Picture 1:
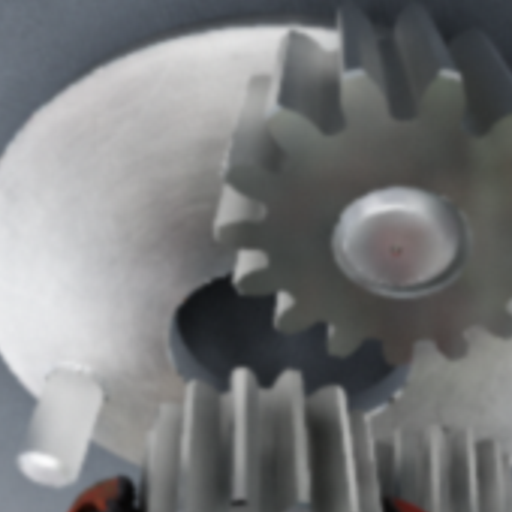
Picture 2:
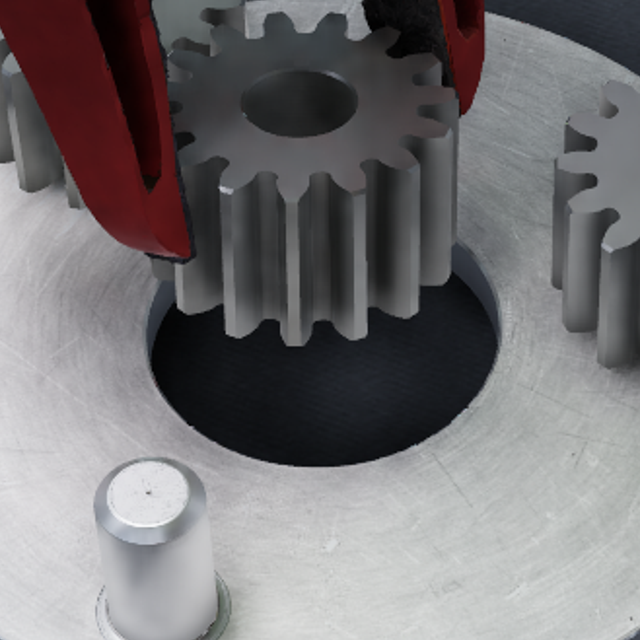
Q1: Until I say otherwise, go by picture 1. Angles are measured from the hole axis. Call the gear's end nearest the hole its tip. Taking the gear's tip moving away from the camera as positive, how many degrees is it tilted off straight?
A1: 5°
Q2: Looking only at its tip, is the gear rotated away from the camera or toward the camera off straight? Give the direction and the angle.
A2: Away from the camera, 5°
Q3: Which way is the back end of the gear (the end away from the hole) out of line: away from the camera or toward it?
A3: Toward it
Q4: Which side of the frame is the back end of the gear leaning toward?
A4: Right
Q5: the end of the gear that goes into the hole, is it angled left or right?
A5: left
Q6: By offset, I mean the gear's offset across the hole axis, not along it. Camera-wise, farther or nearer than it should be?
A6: Farther
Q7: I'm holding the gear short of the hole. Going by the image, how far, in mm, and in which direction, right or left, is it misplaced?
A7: 3.7 mm, left
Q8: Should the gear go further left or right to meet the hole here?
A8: right
